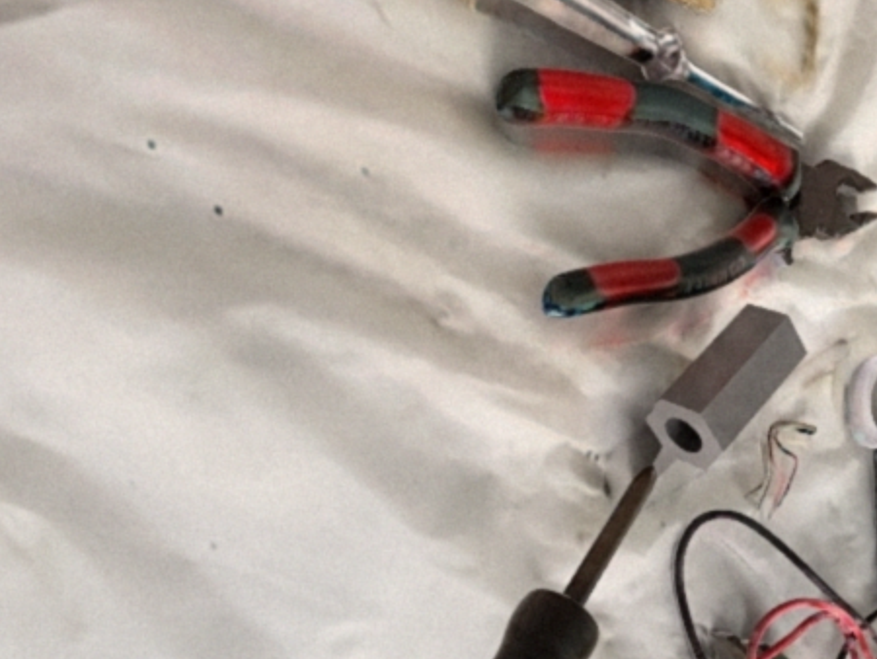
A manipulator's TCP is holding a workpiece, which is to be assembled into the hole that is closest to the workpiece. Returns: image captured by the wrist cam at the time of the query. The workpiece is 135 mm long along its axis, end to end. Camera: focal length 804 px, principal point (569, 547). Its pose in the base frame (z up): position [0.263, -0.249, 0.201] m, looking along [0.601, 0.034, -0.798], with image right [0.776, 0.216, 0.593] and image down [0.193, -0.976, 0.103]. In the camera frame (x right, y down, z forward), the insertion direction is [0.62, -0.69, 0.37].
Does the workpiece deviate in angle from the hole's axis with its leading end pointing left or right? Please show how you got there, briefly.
Leading end at (653, 466)
50 mm back along its center line: (562, 608)
If it were straight, that would be at (534, 600)
The difference has a component of 26.3 px right
At about 4.16 px/mm, that's 26.3 / 4.16 = 6.3 mm
Its back end leans asin(6.3 / 50) = 7° that way, so its leading end points left
So: left
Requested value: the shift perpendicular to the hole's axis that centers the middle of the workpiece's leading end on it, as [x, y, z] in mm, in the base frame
[1.9, -1.3, -3.0]
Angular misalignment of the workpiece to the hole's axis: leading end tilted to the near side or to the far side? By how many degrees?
far side, 8 degrees
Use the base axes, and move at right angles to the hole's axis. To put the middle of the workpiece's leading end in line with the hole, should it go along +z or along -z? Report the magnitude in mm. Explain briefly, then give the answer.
Move right ≈ 0.4 mm, along [0.70, -0.49, 0.52]
Move to the far side ≈ 3.8 mm, along [0.43, -0.30, -0.85]
z: 0.4 × 0.52 + 3.8 × -0.85 = -3.0 mm
So: -z, 3.0 mm
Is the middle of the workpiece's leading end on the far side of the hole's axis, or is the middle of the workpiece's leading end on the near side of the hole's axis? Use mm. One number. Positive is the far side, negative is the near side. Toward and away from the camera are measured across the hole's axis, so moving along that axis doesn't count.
-3.8
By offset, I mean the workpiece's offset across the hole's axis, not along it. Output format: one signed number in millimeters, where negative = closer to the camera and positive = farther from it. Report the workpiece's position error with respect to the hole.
-3.8
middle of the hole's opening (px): (683, 435)
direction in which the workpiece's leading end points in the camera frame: [0.48, -0.72, 0.49]
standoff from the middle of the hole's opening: 15.9 mm
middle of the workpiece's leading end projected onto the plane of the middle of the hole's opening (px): (687, 428)
